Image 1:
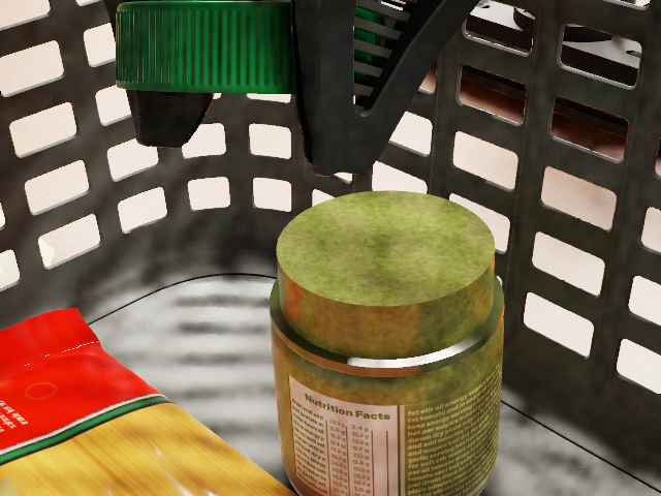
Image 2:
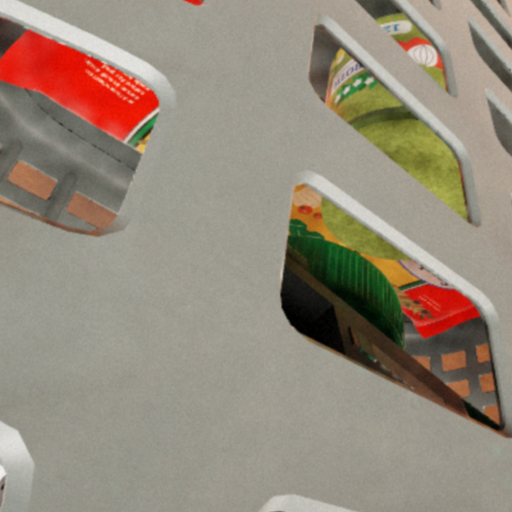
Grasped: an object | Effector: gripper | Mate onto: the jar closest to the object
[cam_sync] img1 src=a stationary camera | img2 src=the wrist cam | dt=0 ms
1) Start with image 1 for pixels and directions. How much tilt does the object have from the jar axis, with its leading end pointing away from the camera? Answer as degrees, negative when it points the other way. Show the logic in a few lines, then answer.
If it were straight, the object would be seen about 66° from end-on
It's seen about 88° from end-on
Its rear end leans 88 - 66 = 22° further from the camera, so its leading end points nearer to the camera
So: -22
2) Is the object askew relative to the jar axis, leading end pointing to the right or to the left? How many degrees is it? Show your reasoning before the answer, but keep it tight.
Leading end at (251, 88)
20 mm back along its center line: (251, 7)
If it were straight, that would be at (245, 11)
The difference has a component of 4.9 px to the right
At about 4.07 px/mm, that's 4.9 / 4.07 = 1.2 mm
Its rear end leans asin(1.2 / 20) = 3° that way, so its leading end points to the left
So: 3 degrees left
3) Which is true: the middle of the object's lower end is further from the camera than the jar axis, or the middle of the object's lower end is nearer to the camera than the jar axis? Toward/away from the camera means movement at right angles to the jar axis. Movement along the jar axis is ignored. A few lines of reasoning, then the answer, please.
Image 1: leading end at (251, 88), jar at (384, 243)
Image 2: leading end at (296, 324), jar at (402, 214)
Let g be the gap along the axis, d the offset away from image 1's camera, and s the offset to the right in image 1
s ≈ -33.0 mm
In image 1 it looks 39.5 mm out along the axis: 0.85 g + 0.53 d + 0.03 s = 39.5
In image 2 it looks 35.1 mm out along the axis: 0.78 g - 0.63 d + 0.03 s = 35.1
Solving: g = 47.0 mm, d = 1.0 mm
So: Further
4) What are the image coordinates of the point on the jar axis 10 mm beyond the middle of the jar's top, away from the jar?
(384, 211)
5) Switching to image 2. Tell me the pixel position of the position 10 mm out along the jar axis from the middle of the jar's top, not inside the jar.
(402, 236)
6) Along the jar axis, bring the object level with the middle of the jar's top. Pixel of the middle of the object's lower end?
(312, 209)
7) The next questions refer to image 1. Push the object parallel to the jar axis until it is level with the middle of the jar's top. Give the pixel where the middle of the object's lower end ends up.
(264, 246)
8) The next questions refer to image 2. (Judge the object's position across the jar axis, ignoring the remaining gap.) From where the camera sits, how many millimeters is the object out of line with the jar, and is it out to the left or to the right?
33.0 mm, to the left
